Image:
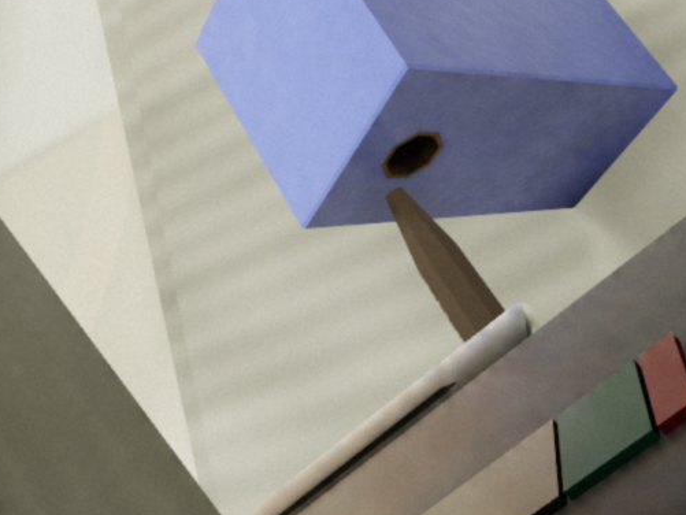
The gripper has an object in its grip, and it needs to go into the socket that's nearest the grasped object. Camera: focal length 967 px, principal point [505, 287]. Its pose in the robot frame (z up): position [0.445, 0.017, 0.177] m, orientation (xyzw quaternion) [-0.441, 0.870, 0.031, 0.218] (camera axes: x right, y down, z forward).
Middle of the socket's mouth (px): [412, 155]
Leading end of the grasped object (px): [392, 192]
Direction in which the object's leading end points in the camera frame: [-0.55, -0.80, 0.24]
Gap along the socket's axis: 0.0030 m
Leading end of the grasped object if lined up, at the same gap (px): [422, 170]
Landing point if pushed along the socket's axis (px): [383, 176]
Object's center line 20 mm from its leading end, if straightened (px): [462, 301]
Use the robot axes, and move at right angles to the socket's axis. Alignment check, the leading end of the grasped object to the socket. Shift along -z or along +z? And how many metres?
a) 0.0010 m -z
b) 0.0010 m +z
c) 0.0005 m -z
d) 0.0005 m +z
a
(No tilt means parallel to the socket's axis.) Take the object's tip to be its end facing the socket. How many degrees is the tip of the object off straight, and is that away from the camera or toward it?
7°, toward the camera
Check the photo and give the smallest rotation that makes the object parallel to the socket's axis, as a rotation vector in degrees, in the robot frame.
[0, 7, 1]
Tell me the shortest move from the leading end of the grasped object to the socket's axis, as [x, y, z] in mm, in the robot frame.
[0.0, -5.2, -1.0]
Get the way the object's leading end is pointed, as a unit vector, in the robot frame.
[0.99, -0.01, 0.12]
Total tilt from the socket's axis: 7°
